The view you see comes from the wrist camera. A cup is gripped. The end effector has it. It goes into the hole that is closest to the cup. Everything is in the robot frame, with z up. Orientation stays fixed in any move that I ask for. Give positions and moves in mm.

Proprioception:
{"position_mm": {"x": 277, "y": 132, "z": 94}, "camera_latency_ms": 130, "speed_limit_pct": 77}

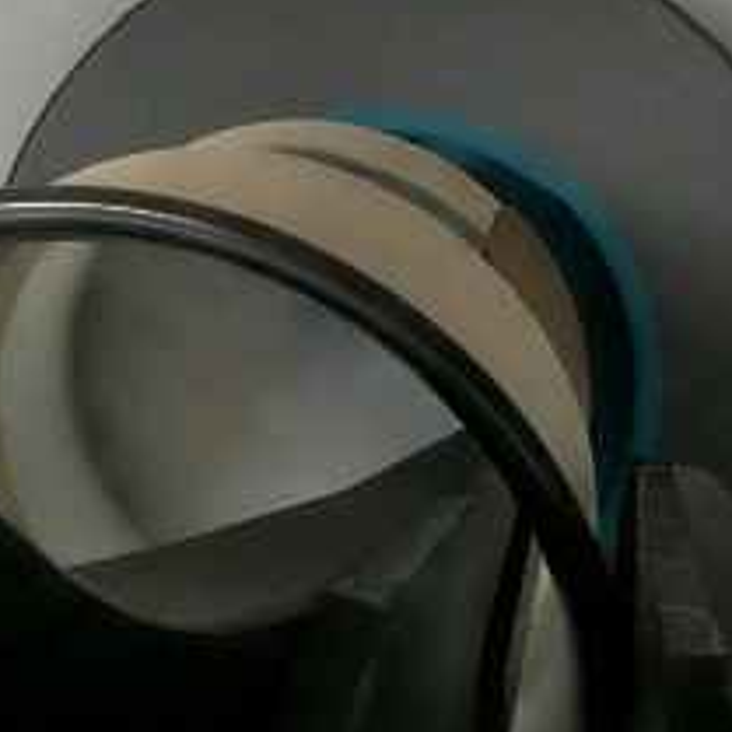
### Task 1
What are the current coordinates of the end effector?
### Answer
{"x": 277, "y": 132, "z": 94}
